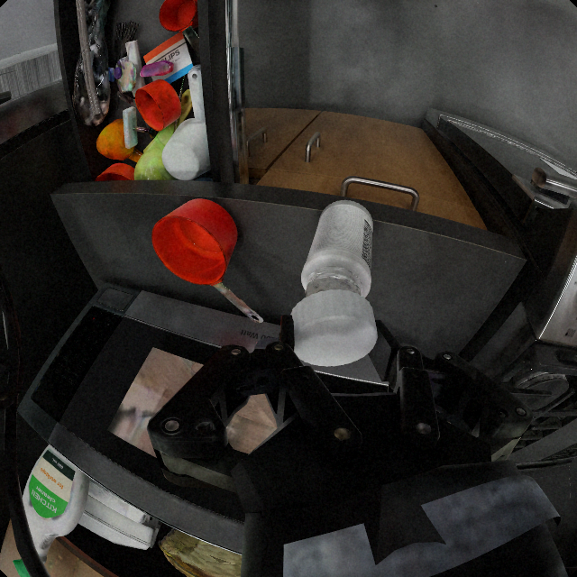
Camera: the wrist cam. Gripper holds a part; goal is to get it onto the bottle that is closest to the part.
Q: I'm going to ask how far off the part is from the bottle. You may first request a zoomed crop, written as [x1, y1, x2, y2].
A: [250, 220, 420, 390]
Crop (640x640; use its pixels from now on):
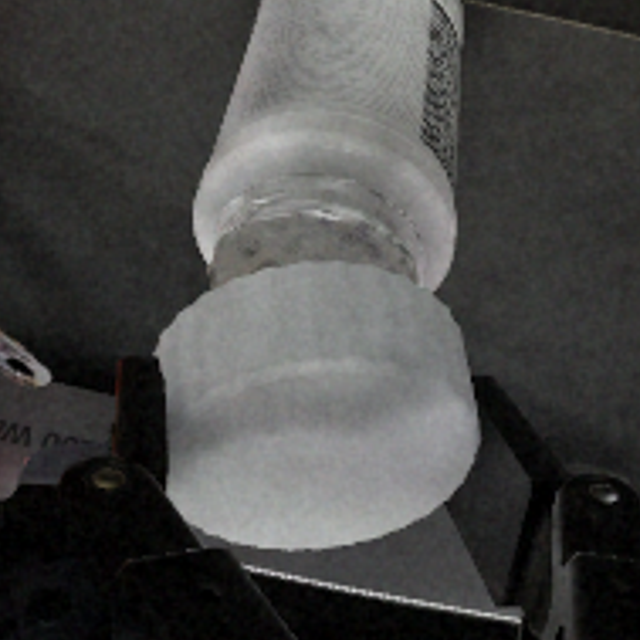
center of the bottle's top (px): [311, 290]
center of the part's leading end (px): [307, 372]
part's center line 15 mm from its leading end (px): [316, 448]
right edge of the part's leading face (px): [458, 373]
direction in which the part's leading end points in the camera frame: [0.01, -0.70, 0.72]
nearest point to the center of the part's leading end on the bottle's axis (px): [286, 411]
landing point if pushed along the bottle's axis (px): [331, 249]
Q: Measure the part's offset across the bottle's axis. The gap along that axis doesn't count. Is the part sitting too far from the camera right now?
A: No
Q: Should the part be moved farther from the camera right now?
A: Yes
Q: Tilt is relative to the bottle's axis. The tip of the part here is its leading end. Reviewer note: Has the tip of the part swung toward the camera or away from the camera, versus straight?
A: The tip has swung 2° away from the camera.
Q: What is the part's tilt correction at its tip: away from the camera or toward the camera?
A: The tip needs 2° toward the camera.
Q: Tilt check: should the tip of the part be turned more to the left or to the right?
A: right
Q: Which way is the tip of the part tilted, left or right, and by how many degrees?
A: Left, 14 degrees
